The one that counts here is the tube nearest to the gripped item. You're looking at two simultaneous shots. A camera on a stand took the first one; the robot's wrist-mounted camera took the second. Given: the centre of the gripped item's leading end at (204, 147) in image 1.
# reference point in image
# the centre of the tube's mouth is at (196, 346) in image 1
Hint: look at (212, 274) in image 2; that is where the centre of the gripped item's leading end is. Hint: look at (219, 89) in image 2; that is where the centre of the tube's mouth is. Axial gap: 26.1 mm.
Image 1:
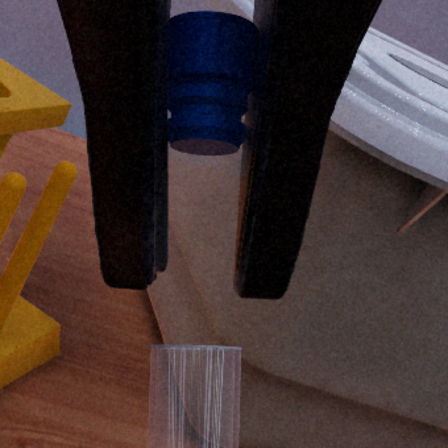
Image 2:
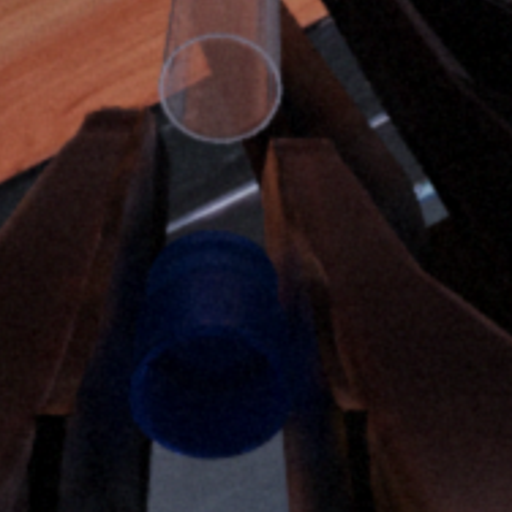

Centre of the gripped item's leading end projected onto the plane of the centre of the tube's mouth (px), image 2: (221, 132)
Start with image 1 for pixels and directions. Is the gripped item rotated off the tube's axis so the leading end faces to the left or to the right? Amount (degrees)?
Left, 2°
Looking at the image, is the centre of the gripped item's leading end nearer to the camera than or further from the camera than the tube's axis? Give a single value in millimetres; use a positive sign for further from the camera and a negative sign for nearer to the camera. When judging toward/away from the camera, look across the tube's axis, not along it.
-4.9
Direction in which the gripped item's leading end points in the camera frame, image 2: [-0.03, -0.48, 0.88]
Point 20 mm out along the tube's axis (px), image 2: (212, 190)
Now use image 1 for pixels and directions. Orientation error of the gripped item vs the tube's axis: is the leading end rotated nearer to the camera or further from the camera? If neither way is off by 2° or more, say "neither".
neither
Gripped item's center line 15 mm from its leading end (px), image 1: (210, 40)
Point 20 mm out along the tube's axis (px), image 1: (200, 199)
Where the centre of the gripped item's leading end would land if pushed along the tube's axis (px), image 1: (198, 345)
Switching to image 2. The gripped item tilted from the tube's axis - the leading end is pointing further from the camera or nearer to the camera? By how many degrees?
0°
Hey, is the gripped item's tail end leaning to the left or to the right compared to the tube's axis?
Right
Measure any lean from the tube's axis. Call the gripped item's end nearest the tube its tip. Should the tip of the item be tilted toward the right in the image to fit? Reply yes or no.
yes
